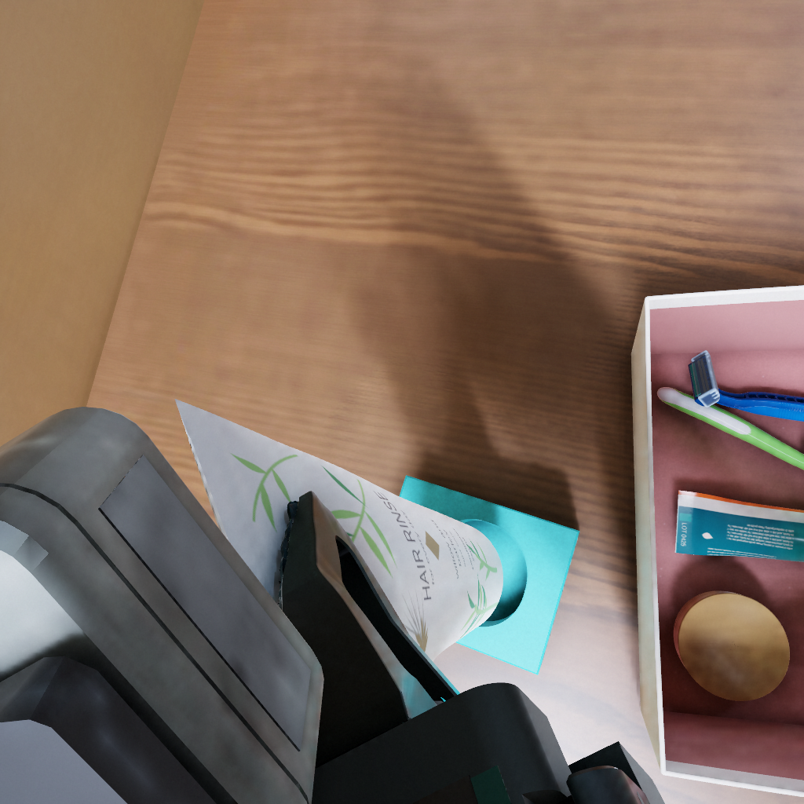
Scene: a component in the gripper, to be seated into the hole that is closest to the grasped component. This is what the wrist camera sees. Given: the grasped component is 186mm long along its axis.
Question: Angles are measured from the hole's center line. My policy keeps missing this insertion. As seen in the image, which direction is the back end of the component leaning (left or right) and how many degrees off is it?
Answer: Left, 2 degrees
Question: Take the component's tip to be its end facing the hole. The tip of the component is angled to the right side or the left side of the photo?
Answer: It is angled to the right side.
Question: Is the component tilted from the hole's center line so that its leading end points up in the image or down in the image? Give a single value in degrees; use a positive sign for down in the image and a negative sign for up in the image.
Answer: +4
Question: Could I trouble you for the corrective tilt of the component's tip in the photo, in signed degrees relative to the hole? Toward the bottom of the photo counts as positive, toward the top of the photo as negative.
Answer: -4°
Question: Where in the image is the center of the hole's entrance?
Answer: (476, 572)
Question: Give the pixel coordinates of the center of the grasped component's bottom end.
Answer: (450, 576)
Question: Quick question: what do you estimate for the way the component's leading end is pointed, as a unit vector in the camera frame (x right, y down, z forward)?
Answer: [0.29, 0.26, 0.92]
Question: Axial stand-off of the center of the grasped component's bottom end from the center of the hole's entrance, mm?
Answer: Can't tell exactly from nearly end-on: about 23 to 58 mm. A look from the side would settle it.
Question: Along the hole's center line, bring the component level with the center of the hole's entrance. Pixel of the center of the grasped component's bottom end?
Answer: (462, 573)
